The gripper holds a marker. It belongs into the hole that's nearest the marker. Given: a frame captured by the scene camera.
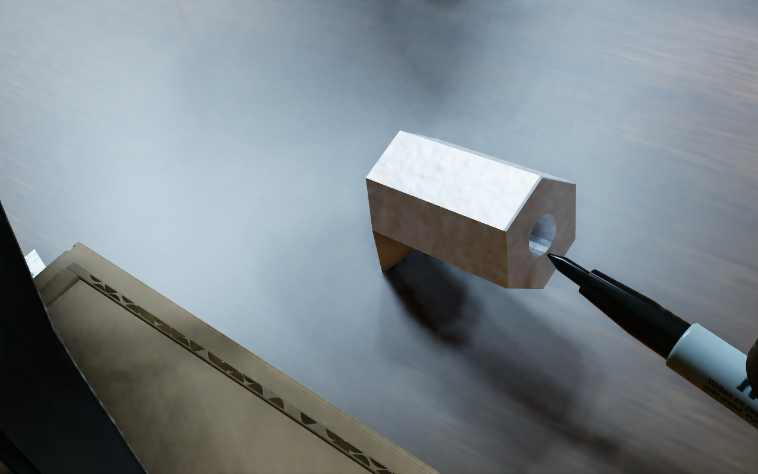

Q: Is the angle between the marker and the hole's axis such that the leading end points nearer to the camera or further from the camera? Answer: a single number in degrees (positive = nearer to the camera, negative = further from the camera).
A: 12
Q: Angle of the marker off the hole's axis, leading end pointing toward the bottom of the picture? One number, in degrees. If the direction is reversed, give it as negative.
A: -12
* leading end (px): (548, 254)
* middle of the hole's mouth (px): (542, 235)
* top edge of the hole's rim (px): (551, 214)
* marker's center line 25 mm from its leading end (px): (640, 316)
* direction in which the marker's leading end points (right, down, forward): [-0.72, -0.53, 0.45]
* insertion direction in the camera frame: [-0.70, -0.31, 0.65]
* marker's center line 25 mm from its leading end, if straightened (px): (644, 292)
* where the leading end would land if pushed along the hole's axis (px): (536, 249)
